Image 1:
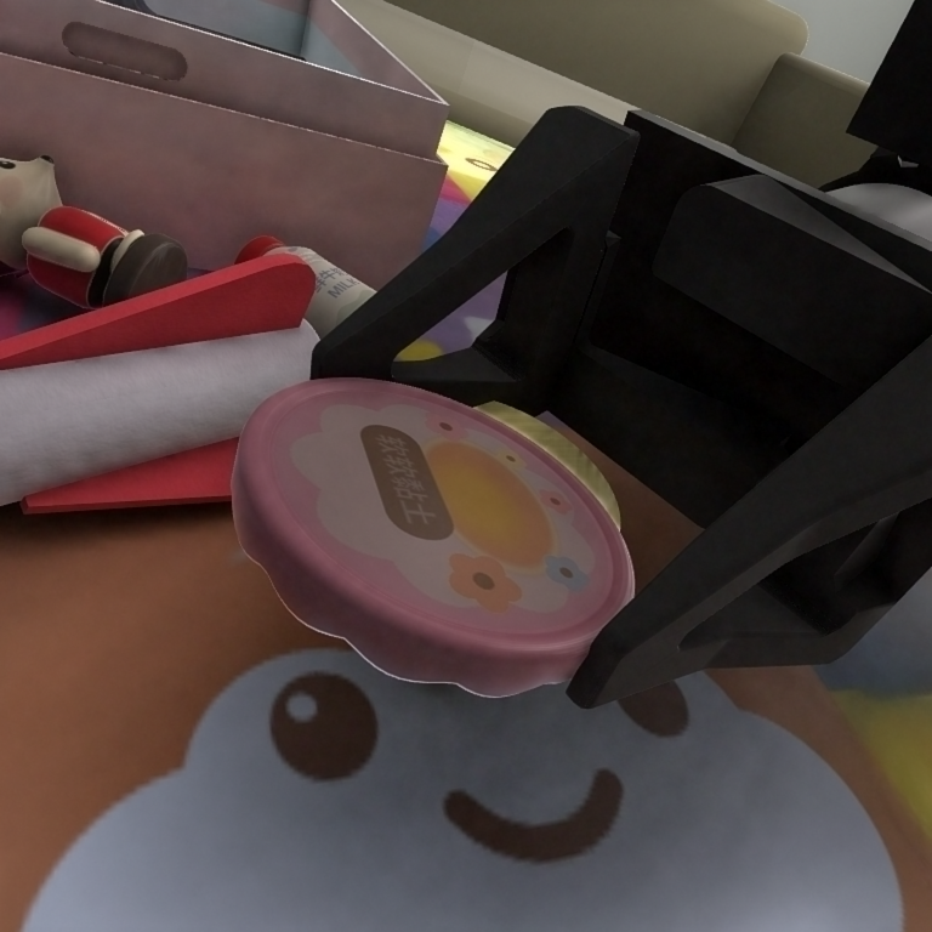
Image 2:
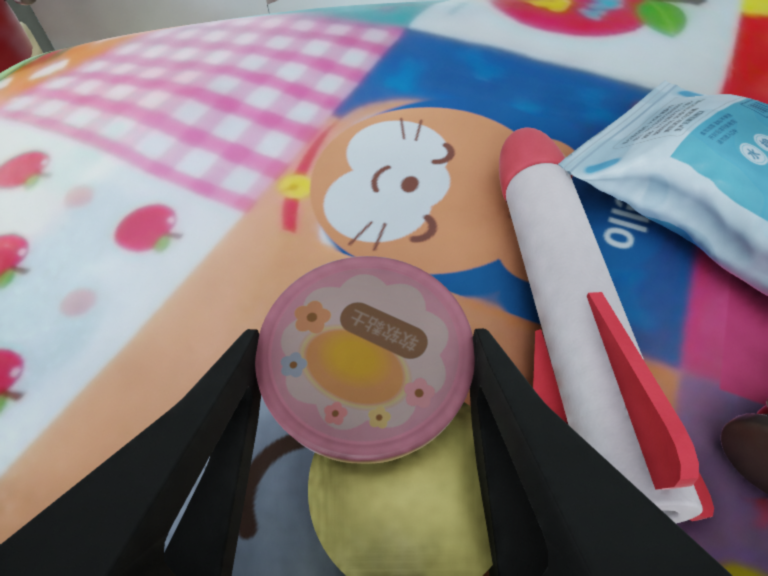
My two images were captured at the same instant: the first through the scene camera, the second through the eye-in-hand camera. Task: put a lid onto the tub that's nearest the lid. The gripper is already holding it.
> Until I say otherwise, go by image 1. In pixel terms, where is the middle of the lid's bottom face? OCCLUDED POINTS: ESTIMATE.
[429, 533]

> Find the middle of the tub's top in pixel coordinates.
[494, 471]

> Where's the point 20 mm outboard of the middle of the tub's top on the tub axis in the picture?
[535, 384]

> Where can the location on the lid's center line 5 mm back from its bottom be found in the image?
[443, 507]

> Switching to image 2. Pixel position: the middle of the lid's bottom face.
[366, 357]

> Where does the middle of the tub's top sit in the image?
[411, 480]

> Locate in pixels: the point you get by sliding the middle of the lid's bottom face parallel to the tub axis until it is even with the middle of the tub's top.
[367, 370]

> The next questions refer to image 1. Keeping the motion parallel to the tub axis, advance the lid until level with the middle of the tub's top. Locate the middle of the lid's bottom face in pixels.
[414, 568]

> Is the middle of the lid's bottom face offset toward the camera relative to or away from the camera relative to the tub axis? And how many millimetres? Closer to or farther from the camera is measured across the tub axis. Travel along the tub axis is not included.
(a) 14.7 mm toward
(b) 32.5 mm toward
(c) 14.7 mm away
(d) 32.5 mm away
b

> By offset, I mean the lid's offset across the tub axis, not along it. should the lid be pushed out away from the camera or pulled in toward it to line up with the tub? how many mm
pushed out away from the camera, 32.5 mm

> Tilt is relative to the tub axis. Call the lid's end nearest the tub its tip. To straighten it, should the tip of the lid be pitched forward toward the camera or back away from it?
The tip should be pitched back away from the camera.

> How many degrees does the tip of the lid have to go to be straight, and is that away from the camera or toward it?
6°, away from the camera

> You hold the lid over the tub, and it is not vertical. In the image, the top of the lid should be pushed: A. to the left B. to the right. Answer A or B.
A

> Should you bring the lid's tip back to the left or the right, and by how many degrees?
The right, 3°

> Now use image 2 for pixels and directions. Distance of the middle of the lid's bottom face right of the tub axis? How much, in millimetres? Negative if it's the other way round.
-10.7

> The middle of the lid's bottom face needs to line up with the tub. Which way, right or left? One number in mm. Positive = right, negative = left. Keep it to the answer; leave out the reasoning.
10.7
